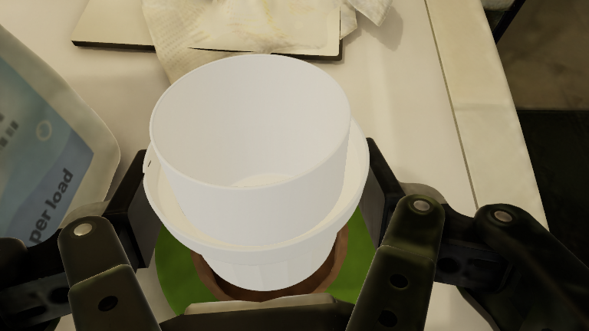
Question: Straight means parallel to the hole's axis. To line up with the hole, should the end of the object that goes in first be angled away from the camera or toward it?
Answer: away
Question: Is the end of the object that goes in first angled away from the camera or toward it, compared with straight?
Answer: toward
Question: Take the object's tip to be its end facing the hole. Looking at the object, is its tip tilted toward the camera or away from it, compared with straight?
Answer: toward
